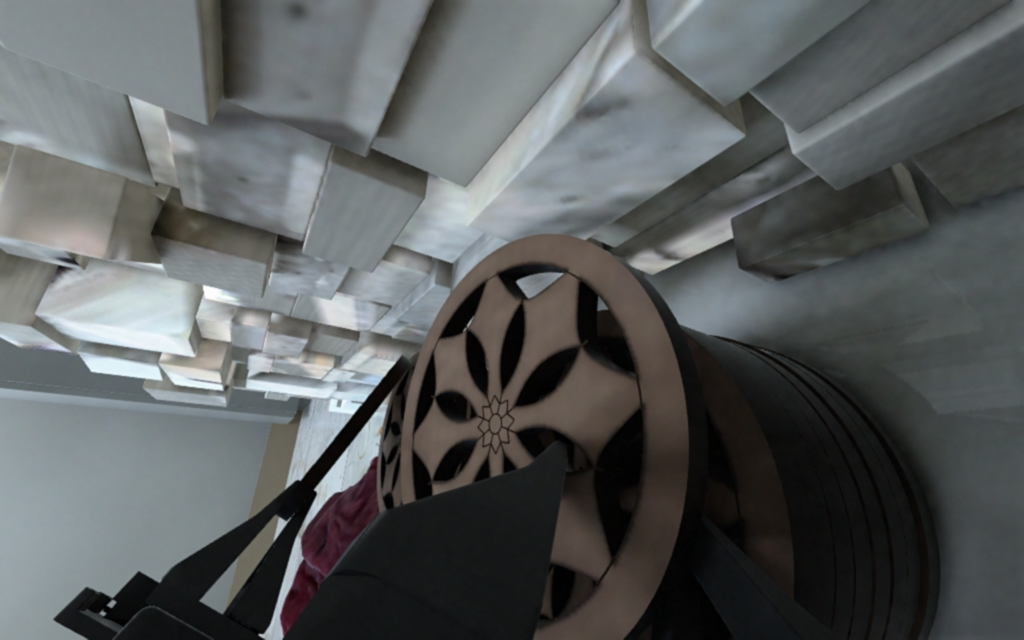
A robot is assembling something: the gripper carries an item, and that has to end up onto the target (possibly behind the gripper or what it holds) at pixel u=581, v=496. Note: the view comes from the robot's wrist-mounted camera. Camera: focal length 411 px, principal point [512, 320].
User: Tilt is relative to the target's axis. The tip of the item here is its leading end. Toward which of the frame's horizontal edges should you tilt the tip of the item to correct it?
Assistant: Toward the bottom edge
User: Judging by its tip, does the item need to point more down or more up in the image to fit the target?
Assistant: down
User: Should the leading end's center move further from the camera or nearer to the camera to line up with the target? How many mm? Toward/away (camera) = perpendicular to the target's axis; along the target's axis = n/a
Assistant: nearer, 8.2 mm
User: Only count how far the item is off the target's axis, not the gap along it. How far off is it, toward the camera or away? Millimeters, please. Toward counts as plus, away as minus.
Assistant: -8.2 mm
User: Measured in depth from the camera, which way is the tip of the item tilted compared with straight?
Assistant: Away from the camera
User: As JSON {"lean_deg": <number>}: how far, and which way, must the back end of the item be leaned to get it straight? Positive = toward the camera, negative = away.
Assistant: {"lean_deg": -9}
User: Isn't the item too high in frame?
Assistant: Yes
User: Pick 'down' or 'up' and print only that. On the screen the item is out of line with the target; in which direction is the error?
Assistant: up
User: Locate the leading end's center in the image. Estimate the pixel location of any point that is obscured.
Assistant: [516, 425]
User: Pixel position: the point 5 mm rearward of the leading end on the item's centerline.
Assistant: [505, 424]
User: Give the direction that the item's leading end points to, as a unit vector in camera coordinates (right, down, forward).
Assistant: [0.75, 0.23, 0.62]
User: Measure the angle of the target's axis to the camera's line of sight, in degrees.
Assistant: 49 deg
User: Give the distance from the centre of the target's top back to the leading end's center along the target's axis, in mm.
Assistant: 23.8 mm
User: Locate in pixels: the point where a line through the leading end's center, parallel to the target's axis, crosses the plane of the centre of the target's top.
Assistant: [568, 432]
